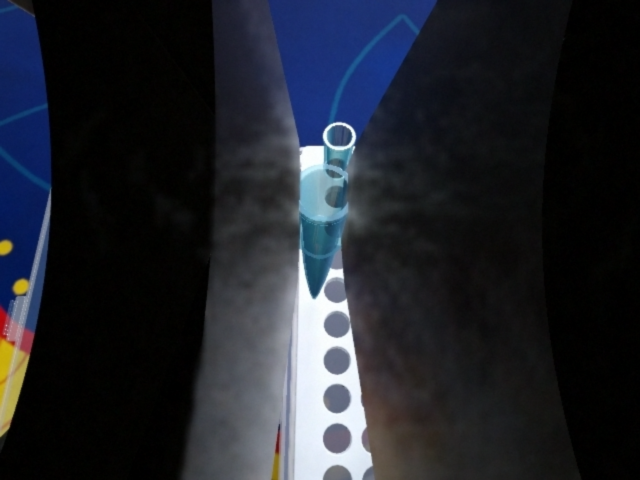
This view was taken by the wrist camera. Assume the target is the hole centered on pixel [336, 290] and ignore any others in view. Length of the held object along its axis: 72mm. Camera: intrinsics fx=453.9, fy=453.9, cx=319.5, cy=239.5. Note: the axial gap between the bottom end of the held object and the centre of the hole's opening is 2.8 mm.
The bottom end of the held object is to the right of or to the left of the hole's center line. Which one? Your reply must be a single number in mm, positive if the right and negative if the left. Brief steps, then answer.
Leading end at (314, 297), hole at (336, 290)
Gap along the axis ≈ 2.8 mm
Pushed straight in, it lands at (314, 299)
Its miss has a component of 22.6 px to the left
Scale that way ≈ 3.28 px/mm
Offset = 22.6 / 3.28 = 6.9 mm
Answer: -6.9
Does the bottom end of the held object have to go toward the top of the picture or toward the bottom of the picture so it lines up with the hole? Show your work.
Leading end at (314, 297), hole at (336, 290)
Gap along the axis ≈ 2.8 mm
Pushed straight in, it lands at (314, 299)
Its miss has a component of 9.1 px toward the bottom of the picture
Scale that way ≈ 3.23 px/mm
Offset = 9.1 / 3.23 = 2.8 mm
Answer: Up
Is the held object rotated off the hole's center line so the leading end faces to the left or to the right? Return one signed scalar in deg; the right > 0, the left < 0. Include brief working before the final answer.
Leading end at (314, 297)
50 mm back along its center line: (319, 240)
If it were straight, that would be at (314, 240)
The difference has a component of 5.0 px to the right
At about 5.16 px/mm, that's 5.0 / 5.16 = 1.0 mm
Its back end leans asin(1.0 / 50) = 1° that way, so its leading end points to the left
Answer: -1
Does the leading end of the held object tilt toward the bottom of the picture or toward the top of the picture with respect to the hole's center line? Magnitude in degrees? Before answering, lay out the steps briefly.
Leading end at (314, 297)
50 mm back along its center line: (319, 240)
If it were straight, that would be at (314, 240)
The difference has a component of 0.3 px toward the top of the picture
At about 4.86 px/mm, that's 0.3 / 4.86 = 0.1 mm
Its back end leans asin(0.1 / 50) = 0° that way
Answer: 0°
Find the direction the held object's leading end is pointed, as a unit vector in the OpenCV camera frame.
[-0.03, 0.34, 0.94]
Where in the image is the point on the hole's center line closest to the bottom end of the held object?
(337, 287)
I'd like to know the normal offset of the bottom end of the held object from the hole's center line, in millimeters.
7.4 mm
